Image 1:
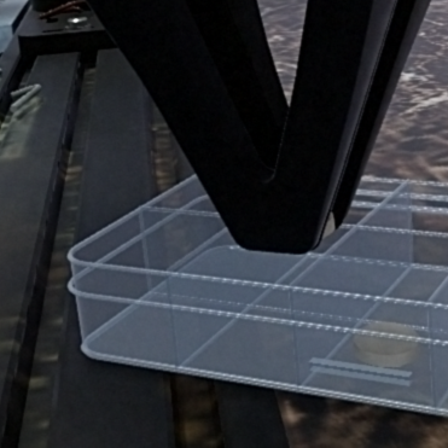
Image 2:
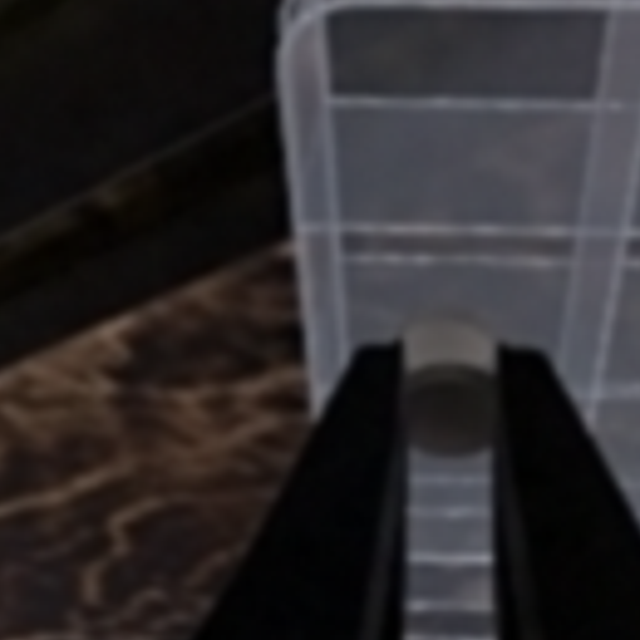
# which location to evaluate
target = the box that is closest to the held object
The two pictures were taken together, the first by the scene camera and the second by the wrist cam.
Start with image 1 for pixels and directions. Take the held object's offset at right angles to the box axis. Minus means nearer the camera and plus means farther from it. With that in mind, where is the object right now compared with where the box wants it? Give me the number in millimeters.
-4.2 mm

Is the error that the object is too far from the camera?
No

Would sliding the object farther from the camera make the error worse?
No

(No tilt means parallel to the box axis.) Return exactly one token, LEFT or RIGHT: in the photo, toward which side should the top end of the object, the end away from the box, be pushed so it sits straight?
RIGHT

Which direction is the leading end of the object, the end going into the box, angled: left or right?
right

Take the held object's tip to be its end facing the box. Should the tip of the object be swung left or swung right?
It should be swung left.

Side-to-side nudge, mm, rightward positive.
-7.3 mm

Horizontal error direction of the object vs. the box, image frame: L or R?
R
